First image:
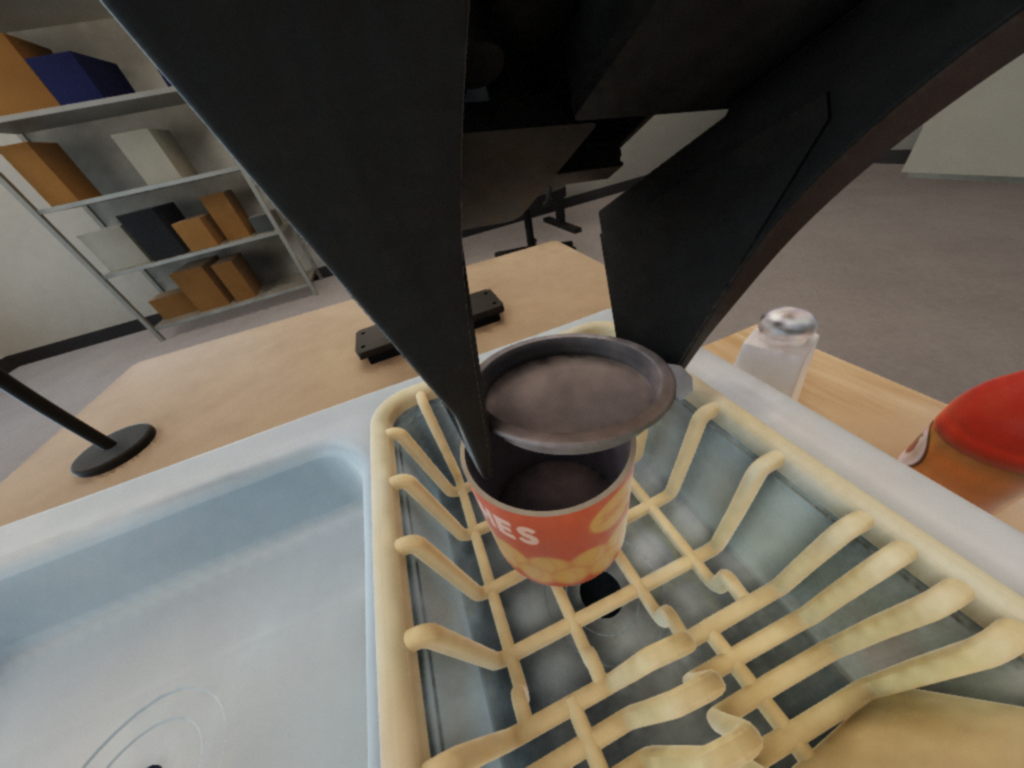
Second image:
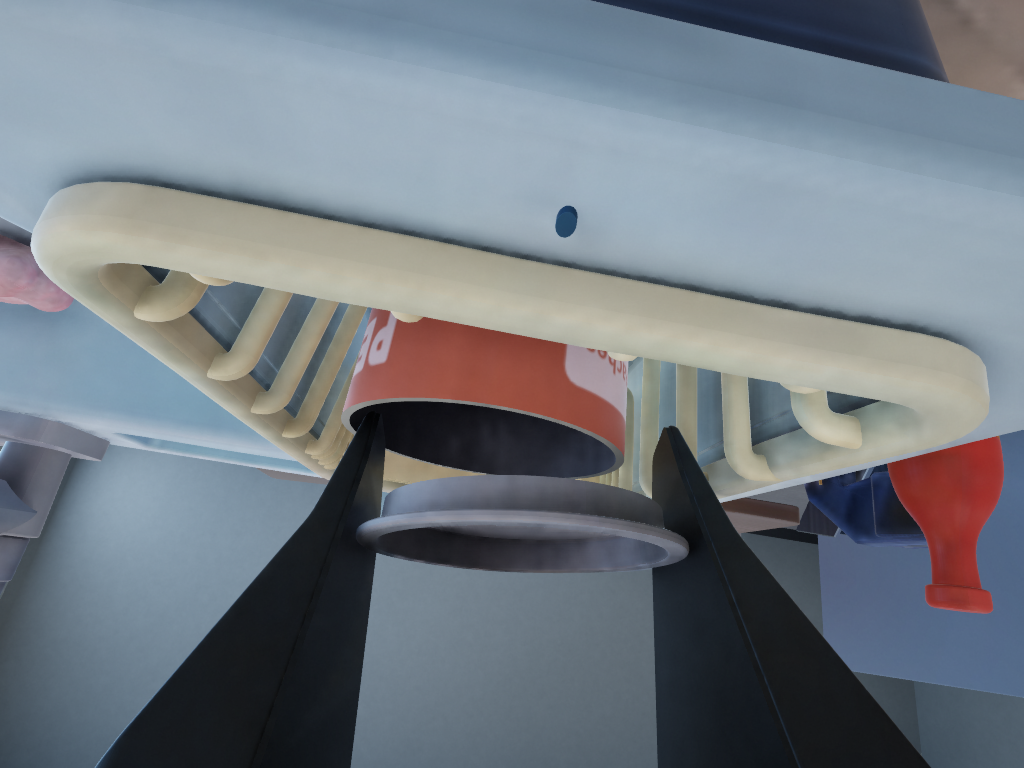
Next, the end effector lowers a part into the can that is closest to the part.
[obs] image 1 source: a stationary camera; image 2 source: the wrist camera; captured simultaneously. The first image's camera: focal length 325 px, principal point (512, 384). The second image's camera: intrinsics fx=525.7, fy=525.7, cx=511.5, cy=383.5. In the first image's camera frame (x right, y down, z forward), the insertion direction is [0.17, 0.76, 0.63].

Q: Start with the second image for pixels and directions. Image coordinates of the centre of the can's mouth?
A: (483, 445)
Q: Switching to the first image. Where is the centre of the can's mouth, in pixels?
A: (544, 435)
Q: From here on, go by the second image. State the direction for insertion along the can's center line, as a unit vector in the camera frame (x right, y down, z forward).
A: [0.14, -0.93, 0.35]
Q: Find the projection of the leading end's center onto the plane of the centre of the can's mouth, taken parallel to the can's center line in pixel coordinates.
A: (530, 452)
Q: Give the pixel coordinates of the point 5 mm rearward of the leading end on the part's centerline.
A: (521, 536)
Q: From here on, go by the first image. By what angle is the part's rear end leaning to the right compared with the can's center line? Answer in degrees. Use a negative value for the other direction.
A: 2
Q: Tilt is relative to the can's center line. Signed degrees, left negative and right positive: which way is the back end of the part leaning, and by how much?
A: +2°
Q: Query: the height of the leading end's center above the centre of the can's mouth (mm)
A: 13.3
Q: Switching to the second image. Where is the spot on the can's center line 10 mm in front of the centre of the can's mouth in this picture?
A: (475, 490)
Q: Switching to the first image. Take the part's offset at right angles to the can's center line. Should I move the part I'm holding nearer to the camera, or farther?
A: I should move it nearer.
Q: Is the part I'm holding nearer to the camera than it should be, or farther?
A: It's farther than it should be.
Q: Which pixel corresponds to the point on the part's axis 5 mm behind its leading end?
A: (565, 382)
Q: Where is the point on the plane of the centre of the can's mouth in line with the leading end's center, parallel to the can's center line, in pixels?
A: (568, 421)
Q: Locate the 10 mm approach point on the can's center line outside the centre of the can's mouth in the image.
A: (541, 416)
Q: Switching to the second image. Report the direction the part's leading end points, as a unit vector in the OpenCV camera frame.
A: [0.04, -0.90, 0.44]
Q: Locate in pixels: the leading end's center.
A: (522, 512)
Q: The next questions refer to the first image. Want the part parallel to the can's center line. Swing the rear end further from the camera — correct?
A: no
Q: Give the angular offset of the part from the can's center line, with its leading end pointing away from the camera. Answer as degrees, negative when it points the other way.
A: -7
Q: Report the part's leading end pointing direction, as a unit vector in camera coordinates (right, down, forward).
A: [0.13, 0.84, 0.53]
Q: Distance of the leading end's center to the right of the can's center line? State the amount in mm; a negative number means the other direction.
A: 9.2
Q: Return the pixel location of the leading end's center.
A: (565, 395)
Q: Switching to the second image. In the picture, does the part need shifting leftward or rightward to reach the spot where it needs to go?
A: It needs shifting leftward.
